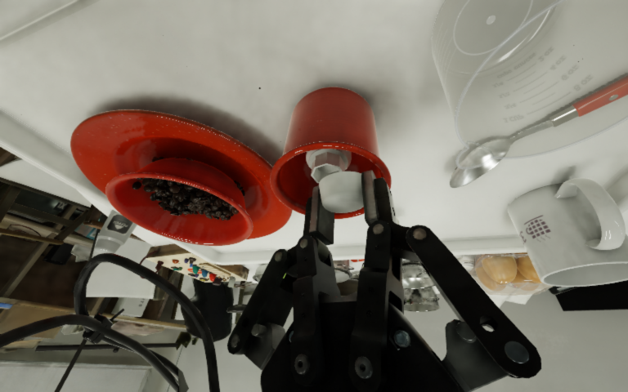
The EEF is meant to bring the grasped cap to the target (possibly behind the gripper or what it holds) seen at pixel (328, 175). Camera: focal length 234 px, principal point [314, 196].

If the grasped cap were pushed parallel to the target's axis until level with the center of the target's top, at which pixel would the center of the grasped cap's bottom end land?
[342, 160]
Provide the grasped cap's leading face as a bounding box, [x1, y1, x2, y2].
[318, 171, 366, 193]
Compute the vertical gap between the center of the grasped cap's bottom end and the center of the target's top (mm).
21
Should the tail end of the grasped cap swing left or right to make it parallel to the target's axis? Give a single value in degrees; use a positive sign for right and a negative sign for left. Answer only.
-7
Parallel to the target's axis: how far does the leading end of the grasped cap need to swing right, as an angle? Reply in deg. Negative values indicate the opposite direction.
7
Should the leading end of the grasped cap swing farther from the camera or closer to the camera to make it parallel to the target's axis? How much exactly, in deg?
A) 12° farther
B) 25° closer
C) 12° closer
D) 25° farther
A
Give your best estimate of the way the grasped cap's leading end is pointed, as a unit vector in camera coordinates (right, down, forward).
[-0.06, -0.91, 0.40]
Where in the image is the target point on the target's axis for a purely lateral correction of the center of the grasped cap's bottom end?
[326, 196]
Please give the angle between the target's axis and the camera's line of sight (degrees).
49
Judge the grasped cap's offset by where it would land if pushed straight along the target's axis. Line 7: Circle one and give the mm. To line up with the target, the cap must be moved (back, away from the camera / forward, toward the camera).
Back, away from the camera, 16 mm
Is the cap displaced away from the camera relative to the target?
No
